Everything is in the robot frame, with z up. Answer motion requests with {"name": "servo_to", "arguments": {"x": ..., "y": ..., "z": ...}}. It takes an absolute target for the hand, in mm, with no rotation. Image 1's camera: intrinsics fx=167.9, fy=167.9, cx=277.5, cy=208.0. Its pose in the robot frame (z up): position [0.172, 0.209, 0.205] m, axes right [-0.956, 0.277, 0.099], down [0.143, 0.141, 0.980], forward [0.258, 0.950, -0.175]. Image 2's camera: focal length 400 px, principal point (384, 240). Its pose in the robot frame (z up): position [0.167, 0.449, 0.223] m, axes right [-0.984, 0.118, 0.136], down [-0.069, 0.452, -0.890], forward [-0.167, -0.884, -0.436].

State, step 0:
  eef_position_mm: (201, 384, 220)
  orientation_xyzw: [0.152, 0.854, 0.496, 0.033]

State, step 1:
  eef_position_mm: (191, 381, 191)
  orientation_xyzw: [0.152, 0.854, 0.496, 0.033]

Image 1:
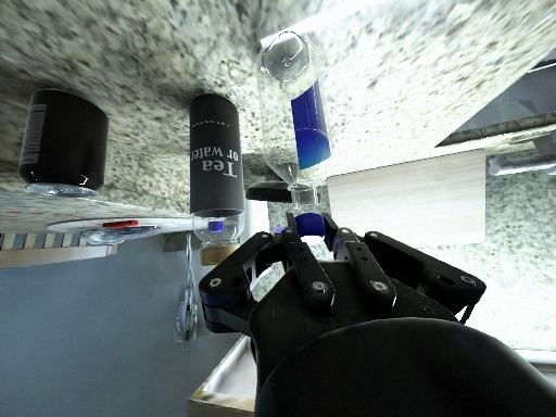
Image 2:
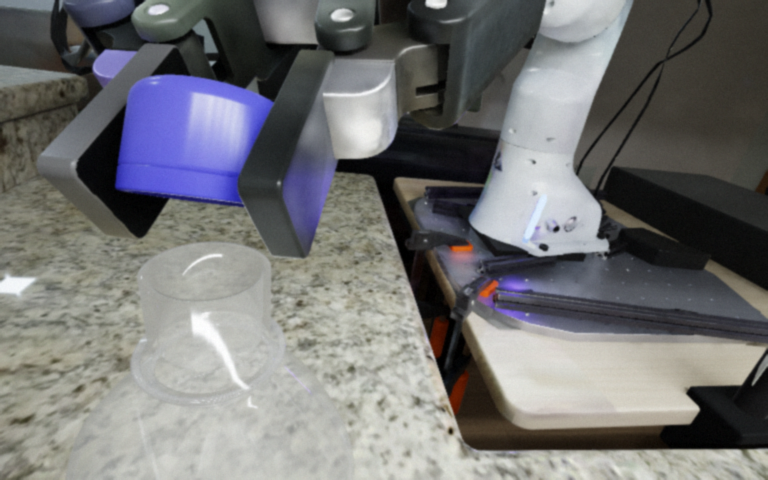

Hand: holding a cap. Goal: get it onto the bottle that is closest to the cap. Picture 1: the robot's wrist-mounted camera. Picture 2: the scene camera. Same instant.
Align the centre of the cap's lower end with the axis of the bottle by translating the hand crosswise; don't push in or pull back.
{"name": "servo_to", "arguments": {"x": 191, "y": 383, "z": 191}}

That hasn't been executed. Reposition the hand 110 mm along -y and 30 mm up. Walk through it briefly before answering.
Now at (191, 381, 191)
Move by (0, -110, 30)
x: 191 + 0 = 191
y: 381 - 110 = 271
z: 191 + 30 = 221
Answer: {"name": "servo_to", "arguments": {"x": 191, "y": 271, "z": 221}}
